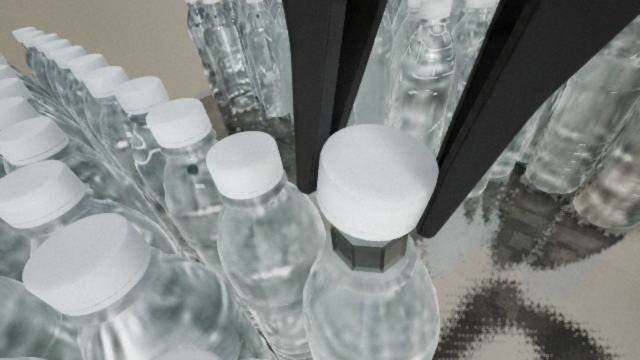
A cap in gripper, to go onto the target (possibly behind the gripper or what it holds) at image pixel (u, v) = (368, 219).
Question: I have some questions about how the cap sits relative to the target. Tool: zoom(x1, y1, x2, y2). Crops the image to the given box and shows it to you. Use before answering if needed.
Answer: zoom(290, 140, 480, 330)
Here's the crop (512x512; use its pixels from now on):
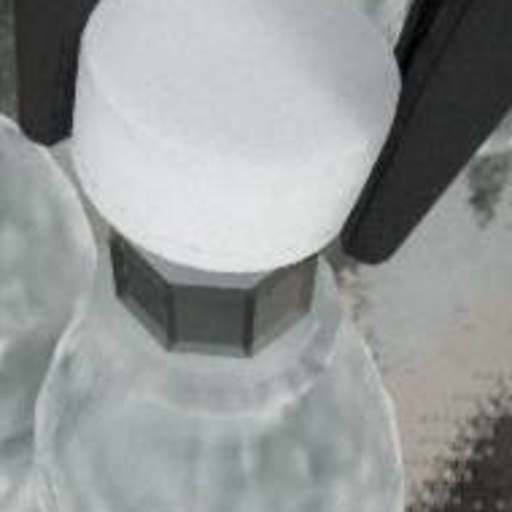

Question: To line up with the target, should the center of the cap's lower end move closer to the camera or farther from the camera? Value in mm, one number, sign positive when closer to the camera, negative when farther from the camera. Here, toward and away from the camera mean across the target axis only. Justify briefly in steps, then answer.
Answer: Lower end at (212, 151), target at (212, 213)
Gap along the axis ≈ 8.8 mm
Pushed straight on, it lands at (212, 209)
Its miss has a component of 4.2 px farther from the camera
Scale that way ≈ 7.11 px/mm
Offset = 4.2 / 7.11 = 0.6 mm
Answer: 0.6

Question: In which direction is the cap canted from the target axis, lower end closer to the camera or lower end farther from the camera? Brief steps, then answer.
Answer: If it were straight, the cap would be seen about 45° from end-on
It's seen about 42° from end-on
Its back end leans 45 - 42 = 3° closer to the camera, so its lower end points farther from the camera
Answer: Farther

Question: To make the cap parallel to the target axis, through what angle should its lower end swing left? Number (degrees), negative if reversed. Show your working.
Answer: Lower end at (212, 151)
10 mm back along its center line: (232, 80)
If it were straight, that would be at (213, 74)
The difference has a component of 18.9 px right
At about 11.13 px/mm, that's 18.9 / 11.13 = 1.7 mm
Its back end leans asin(1.7 / 10) = 10° that way, so its lower end points left
Answer: -10
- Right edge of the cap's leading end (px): (355, 169)
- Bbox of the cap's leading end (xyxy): [72, 55, 356, 275]
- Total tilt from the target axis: 11 degrees
